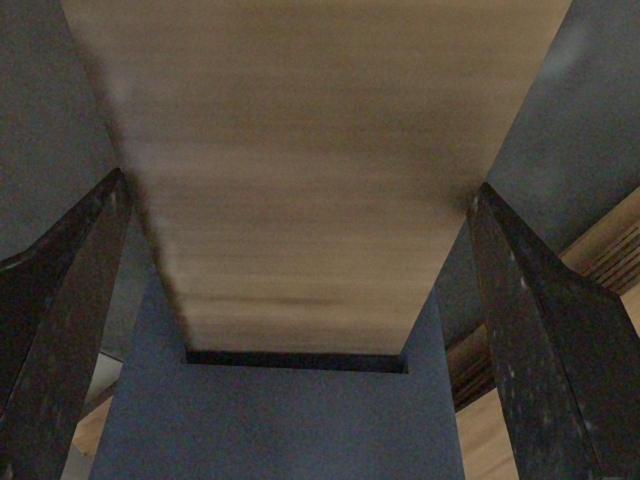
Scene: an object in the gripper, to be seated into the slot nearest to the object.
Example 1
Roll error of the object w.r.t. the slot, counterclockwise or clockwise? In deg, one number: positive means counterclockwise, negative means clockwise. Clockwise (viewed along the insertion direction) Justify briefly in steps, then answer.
Across its leading end, its midline runs from [186, 346] to [397, 353]
Matched to the slot, that would run from [186, 343] to [397, 356]
So it's rolled about 2° counterclockwise
=> 2
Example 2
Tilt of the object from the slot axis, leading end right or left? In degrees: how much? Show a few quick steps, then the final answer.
Leading end at [292, 349]
50 mm back along its center line: [299, 269]
If it were straight, that would be at [297, 224]
The difference has a component of 3.8 px right
At about 4.32 px/mm, that's 3.8 / 4.32 = 0.9 mm
Its rear end leans asin(0.9 / 50) = 1° that way, so its leading end points left
=> Left, 1 deg
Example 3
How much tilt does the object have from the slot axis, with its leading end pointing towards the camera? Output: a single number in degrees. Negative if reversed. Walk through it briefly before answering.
Leading end at [292, 349]
50 mm back along its center line: [299, 269]
If it were straight, that would be at [297, 224]
The difference has a component of 39.2 px closer to the camera
At about 3.01 px/mm, that's 39.2 / 3.01 = 13.0 mm
Its rear end leans asin(13.0 / 50) = 15° that way, so its leading end points farther from the camera
=> -15
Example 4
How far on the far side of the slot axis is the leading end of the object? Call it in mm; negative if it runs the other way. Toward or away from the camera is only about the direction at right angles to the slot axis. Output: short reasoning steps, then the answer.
Leading end at [292, 349], slot at [295, 358]
Gap along the axis ≈ 1.3 mm
Pushed straight in, it lands at [292, 352]
Its miss has a component of 6.1 px farther from the camera
Scale that way ≈ 2.8 px/mm
Offset = 6.1 / 2.8 = 2.2 mm
=> 2.2
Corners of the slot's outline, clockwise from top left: [184, 344], [406, 354], [408, 374], [179, 363]
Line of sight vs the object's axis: 21 deg
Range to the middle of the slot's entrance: 18.3 cm
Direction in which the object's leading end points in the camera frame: [-0.07, 0.52, 0.85]
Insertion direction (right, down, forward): [-0.05, 0.72, 0.69]
